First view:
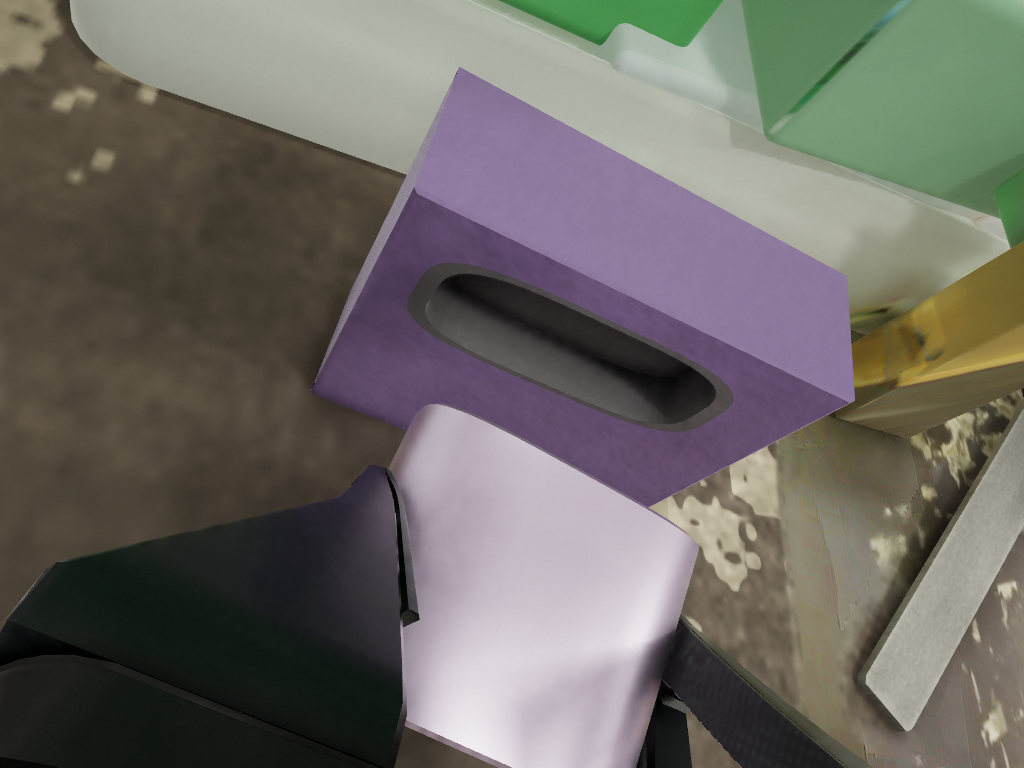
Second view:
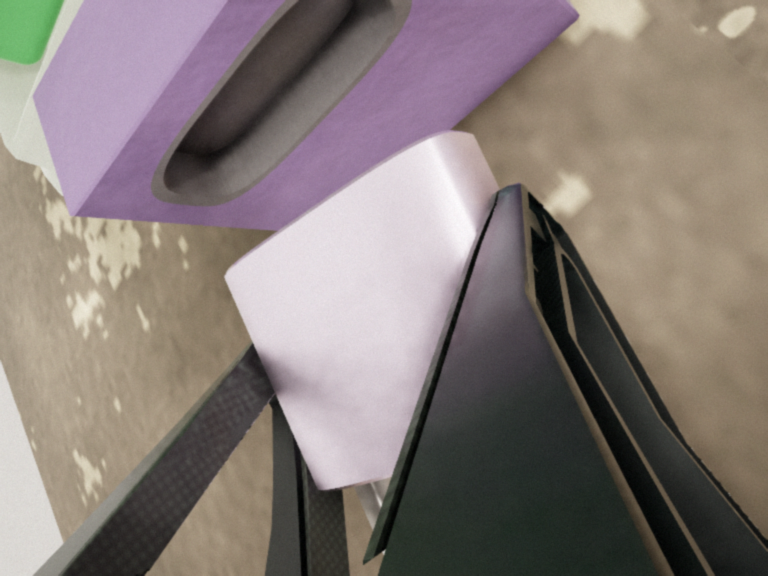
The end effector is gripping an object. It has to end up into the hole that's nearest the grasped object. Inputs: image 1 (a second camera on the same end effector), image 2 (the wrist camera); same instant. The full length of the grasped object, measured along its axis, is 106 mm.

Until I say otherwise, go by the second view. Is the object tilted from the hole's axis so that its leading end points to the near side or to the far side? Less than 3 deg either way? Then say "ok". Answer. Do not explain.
near side
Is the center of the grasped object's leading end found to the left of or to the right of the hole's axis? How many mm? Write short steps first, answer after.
Leading end at [334, 206], hole at [272, 106]
Gap along the axis ≈ 23.8 mm
Pushed straight in, it lands at [284, 100]
Its miss has a component of 13.9 px right
Scale that way ≈ 5.38 px/mm
Offset = 13.9 / 5.38 = 2.6 mm
Final answer: 2.6 mm right
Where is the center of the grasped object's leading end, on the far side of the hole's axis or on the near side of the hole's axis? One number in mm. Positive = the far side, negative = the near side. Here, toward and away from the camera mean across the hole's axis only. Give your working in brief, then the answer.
The second view: leading end at [334, 206], hole at [272, 106]
The first view: leading end at [560, 476], hole at [573, 356]
Let g be the gap along the axis, d the offset away from the second view's camera, and s the offset to the right in the second view
s ≈ 2.6 mm
In the second view it looks 19.0 mm out along the axis: 0.8 g + 0.59 d - 0.01 s = 19.0
In the first view it looks 1.6 mm across the axis (right is positive): -0.86 d + 0.52 s = 1.6
Solving: g = 24.0 mm, d = -0.3 mm
Final answer: -0.3
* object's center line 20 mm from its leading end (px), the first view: [517, 587]
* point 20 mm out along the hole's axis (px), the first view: [556, 450]
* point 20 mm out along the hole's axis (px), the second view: [312, 195]
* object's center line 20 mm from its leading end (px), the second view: [382, 310]
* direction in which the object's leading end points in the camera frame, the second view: [-0.42, -0.91, 0.07]
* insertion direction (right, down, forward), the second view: [-0.41, -0.87, 0.28]
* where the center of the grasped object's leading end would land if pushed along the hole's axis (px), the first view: [580, 364]
